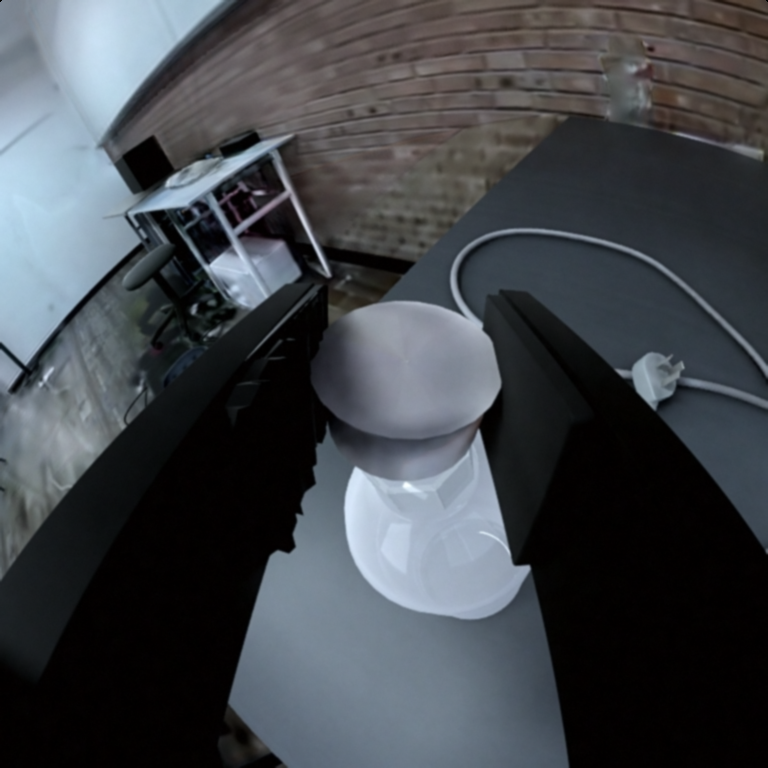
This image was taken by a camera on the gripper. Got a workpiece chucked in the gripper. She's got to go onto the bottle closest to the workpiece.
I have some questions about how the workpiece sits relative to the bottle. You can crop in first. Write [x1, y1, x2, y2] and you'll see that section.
[260, 320, 530, 590]
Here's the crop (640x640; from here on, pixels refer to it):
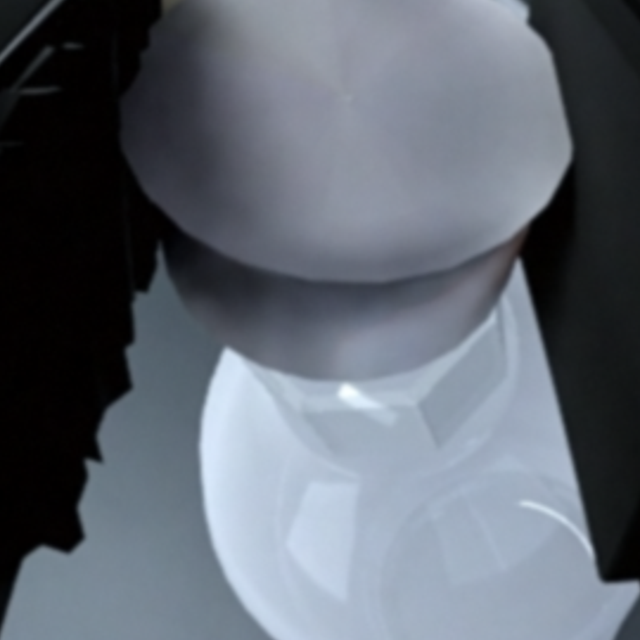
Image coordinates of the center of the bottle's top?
(359, 283)
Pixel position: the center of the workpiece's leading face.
(339, 223)
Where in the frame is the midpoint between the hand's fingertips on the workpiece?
(343, 68)
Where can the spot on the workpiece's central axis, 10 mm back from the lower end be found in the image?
(343, 147)
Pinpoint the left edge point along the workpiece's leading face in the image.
(166, 270)
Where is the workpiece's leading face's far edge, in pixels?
(284, 104)
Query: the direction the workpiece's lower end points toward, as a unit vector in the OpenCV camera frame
[0.00, 0.67, 0.74]
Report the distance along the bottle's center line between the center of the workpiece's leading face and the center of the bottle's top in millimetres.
5.7 mm
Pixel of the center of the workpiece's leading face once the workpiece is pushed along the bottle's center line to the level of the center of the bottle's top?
(353, 255)
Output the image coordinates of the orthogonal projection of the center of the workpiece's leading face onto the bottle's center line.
(344, 252)
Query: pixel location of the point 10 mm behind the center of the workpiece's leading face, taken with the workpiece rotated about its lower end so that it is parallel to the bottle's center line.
(309, 157)
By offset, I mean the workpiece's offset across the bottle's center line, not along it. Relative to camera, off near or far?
Far
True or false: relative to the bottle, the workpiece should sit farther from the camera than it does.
False
